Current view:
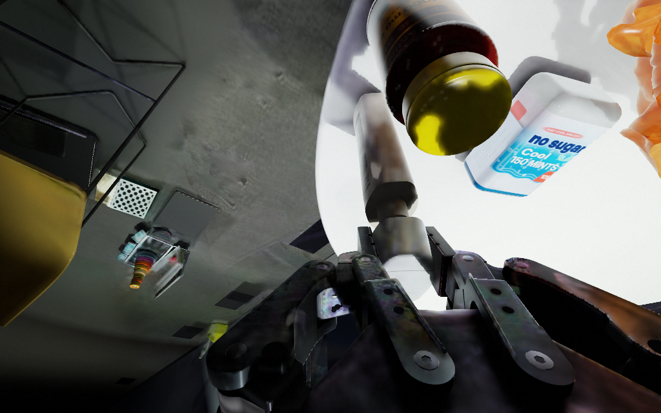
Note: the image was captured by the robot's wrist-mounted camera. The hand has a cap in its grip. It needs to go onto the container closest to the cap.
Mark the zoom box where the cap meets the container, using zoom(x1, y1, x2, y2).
zoom(360, 180, 470, 290)
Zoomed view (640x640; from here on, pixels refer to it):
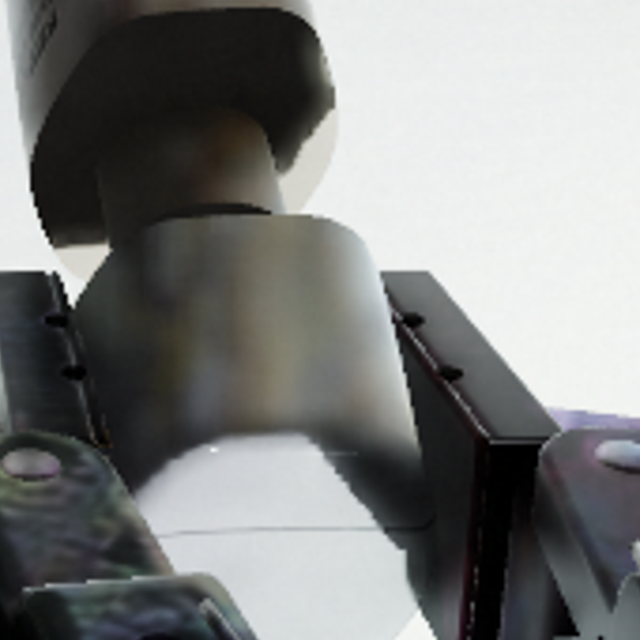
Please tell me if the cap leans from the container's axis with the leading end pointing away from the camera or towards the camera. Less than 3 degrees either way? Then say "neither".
Away
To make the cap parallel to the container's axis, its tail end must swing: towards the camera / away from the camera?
Away
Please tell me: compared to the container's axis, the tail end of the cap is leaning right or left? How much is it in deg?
Left, 1 degree
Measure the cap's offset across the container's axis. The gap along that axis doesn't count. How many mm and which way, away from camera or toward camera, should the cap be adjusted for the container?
2.1 mm away from the camera.
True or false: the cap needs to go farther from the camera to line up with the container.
True
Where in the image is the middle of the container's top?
(205, 257)
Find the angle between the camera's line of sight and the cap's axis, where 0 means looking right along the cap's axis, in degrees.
54 degrees
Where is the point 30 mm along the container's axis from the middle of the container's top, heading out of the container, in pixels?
(266, 531)
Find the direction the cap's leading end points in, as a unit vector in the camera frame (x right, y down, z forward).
[0.00, -0.71, 0.70]
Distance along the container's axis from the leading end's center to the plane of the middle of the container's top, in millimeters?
14.9 mm
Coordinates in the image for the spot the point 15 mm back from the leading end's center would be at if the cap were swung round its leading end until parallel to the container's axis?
(245, 522)
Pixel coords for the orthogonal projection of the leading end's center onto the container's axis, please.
(234, 385)
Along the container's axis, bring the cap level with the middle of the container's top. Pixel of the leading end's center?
(187, 249)
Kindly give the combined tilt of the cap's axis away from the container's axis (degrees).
5 degrees
